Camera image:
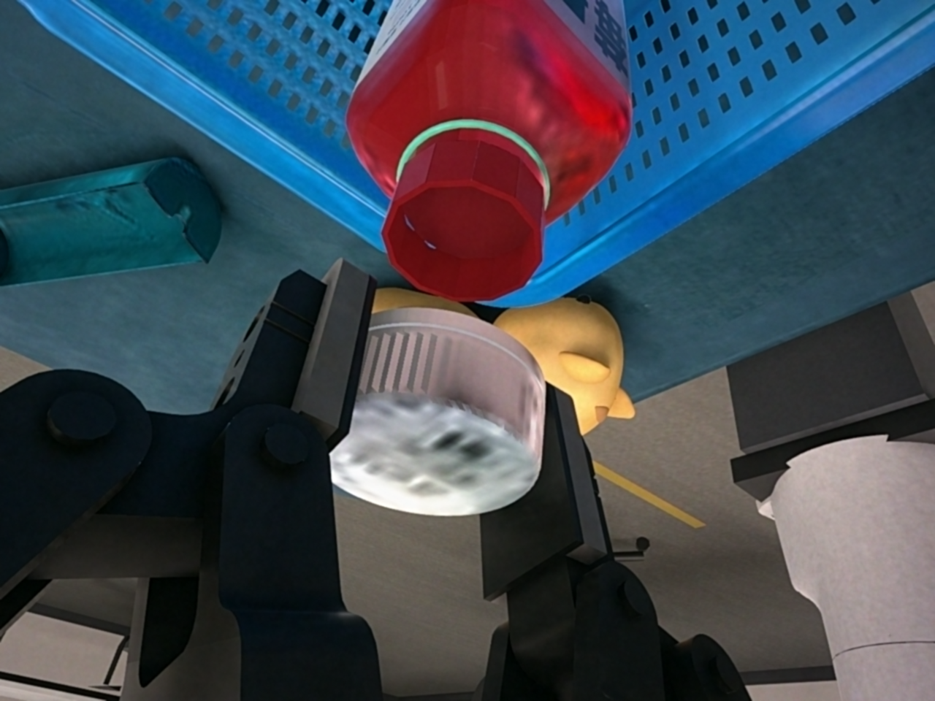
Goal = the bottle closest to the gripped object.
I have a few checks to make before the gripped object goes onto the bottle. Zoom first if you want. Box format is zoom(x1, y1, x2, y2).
zoom(190, 160, 600, 570)
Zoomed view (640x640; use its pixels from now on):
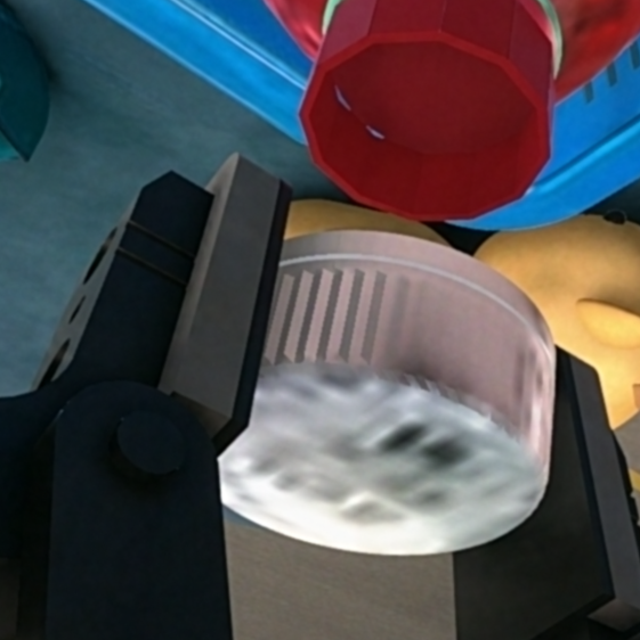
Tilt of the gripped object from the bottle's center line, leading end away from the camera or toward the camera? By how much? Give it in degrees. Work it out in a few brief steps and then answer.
If it were straight, the gripped object would be seen about 56° from end-on
It's seen about 54° from end-on
Its rear end leans 56 - 54 = 2° toward the camera, so its leading end points away from the camera
Answer: 2° away
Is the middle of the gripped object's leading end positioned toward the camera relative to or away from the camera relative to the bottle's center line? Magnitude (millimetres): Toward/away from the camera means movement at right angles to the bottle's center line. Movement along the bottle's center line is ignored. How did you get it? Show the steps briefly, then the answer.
Leading end at [381, 350], bottle at [424, 136]
Gap along the axis ≈ 33.1 mm
Pushed straight on, it lands at [418, 153]
Its miss has a component of 18.0 px away from the camera
Scale that way ≈ 5.4 px/mm
Offset = 18.0 / 5.4 = 3.3 mm
Answer: 3.3 mm away
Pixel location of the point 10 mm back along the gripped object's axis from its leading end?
[368, 423]
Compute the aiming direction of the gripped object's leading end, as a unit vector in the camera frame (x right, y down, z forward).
[0.11, -0.77, 0.63]
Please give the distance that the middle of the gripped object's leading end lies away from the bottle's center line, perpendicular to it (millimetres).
3.4
